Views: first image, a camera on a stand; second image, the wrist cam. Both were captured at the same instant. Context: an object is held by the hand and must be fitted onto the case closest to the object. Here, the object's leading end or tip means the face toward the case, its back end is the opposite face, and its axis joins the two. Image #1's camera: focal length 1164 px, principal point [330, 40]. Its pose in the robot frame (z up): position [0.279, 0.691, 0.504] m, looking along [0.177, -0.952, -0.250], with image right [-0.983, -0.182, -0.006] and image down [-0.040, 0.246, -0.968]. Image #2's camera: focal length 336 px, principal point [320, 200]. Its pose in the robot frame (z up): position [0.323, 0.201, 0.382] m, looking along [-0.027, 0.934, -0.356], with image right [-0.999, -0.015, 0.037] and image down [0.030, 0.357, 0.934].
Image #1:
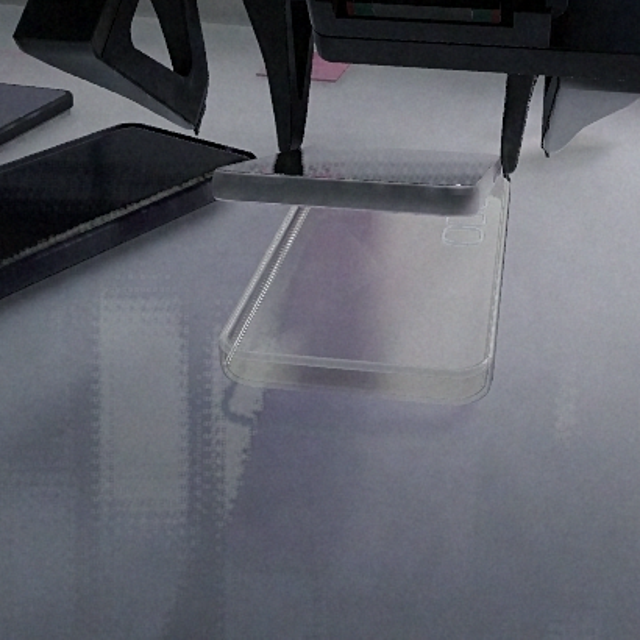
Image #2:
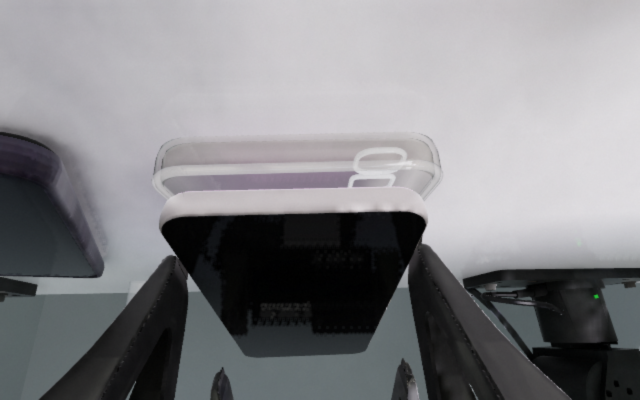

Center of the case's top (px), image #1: [386, 244]
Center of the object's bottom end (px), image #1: [378, 188]
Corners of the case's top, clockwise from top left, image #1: [316, 157], [512, 168], [493, 377], [206, 351]
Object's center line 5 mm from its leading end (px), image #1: [379, 172]
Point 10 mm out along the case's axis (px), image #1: [386, 215]
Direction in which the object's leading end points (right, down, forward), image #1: [-0.05, 1.00, -0.03]
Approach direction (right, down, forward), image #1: [0.01, 0.97, 0.25]
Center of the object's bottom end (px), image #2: [302, 293]
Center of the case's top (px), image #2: [305, 244]
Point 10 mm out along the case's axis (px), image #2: [306, 267]
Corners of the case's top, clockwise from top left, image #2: [131, 173], [459, 164], [366, 269], [250, 273]
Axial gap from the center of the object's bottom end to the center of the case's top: 20.4 mm
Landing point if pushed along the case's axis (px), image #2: [301, 246]
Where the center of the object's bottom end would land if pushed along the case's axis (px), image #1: [378, 248]
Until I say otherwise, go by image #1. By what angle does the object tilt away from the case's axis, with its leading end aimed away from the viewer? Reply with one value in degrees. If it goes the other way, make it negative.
-16
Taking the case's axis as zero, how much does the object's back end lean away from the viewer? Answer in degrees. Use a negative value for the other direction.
+16
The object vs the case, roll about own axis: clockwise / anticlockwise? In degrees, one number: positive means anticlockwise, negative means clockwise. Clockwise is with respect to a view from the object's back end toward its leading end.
-1
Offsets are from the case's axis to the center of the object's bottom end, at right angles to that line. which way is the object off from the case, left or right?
left
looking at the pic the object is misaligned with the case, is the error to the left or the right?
to the left
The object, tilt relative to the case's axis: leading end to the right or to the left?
Left
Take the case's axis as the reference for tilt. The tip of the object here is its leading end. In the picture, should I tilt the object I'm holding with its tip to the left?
No
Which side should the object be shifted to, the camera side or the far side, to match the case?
The far side, 3.6 mm.
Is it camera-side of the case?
Yes.
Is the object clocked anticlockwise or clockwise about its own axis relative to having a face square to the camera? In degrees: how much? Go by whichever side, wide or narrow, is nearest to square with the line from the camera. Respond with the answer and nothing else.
Clockwise, 8 deg
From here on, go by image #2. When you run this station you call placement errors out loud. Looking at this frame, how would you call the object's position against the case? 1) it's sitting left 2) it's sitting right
1
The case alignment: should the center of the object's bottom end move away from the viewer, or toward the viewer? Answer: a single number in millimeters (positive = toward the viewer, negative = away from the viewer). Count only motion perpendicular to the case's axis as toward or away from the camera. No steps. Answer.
+3.9
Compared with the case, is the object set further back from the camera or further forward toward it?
Further back
